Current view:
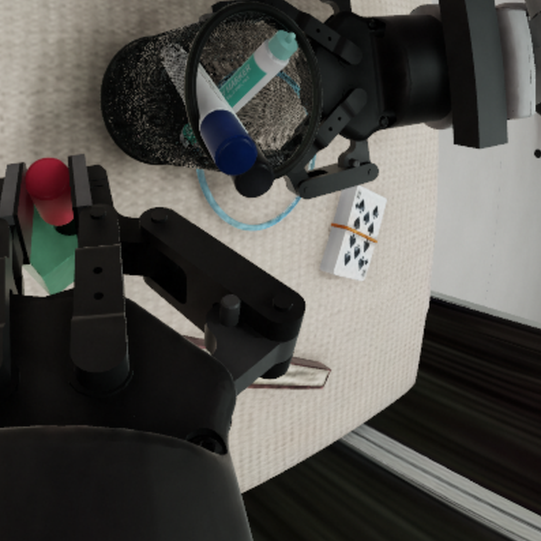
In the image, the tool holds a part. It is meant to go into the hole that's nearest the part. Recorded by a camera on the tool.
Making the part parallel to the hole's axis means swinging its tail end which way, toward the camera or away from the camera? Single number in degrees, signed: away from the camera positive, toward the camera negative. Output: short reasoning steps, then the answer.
If it were straight, the part would be seen about 25° from end-on
It's seen about 21° from end-on
Its tail end leans 25 - 21 = 4° toward the camera, so its leading end points away from the camera
So: 4

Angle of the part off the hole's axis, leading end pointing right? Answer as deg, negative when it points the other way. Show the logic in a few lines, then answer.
Leading end at [58, 207]
30 mm back along its center line: [48, 181]
If it were straight, that would be at [50, 176]
The difference has a component of 3.2 px left
At about 2.6 px/mm, that's 3.2 / 2.6 = 1.2 mm
Its tail end leans asin(1.2 / 30) = 2° that way, so its leading end points right
So: 2

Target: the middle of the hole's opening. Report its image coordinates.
[70, 217]

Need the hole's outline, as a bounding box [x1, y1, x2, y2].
[50, 198, 90, 235]

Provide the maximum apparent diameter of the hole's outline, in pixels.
40

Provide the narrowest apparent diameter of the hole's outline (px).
36

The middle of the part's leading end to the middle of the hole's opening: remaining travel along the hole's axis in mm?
13.4 mm

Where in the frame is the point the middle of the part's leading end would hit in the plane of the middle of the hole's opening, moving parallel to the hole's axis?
[61, 219]

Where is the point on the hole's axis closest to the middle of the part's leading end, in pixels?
[67, 205]

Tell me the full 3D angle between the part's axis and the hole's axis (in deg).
5
